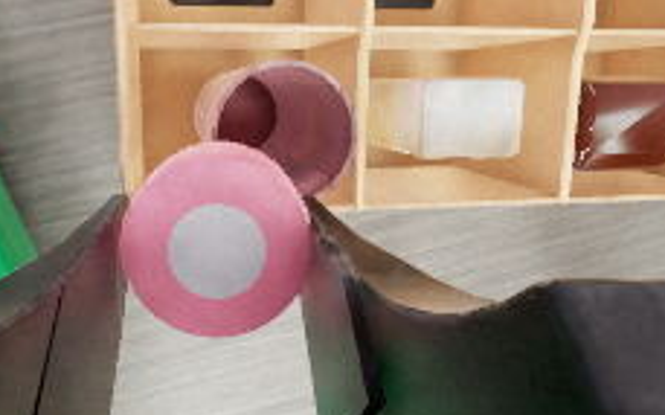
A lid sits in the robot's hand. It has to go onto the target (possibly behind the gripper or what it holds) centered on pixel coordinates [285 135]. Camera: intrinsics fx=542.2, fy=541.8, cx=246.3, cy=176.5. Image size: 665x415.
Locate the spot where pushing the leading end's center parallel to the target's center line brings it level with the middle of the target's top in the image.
(217, 217)
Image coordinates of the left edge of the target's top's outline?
(210, 136)
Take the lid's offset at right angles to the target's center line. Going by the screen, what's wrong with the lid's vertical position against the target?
It's low
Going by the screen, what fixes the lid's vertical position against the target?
Bring it higher
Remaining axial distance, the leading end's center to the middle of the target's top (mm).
Hard to tell when looking along the axis: roughly 0 to 15 mm. A look from the side would help.
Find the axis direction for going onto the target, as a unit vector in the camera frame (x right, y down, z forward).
[-0.14, -0.16, 0.98]
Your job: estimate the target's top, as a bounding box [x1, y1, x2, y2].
[211, 59, 357, 207]
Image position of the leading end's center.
(219, 223)
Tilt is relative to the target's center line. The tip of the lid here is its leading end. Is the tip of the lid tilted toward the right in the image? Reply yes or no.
yes
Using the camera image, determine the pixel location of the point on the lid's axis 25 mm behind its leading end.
(216, 252)
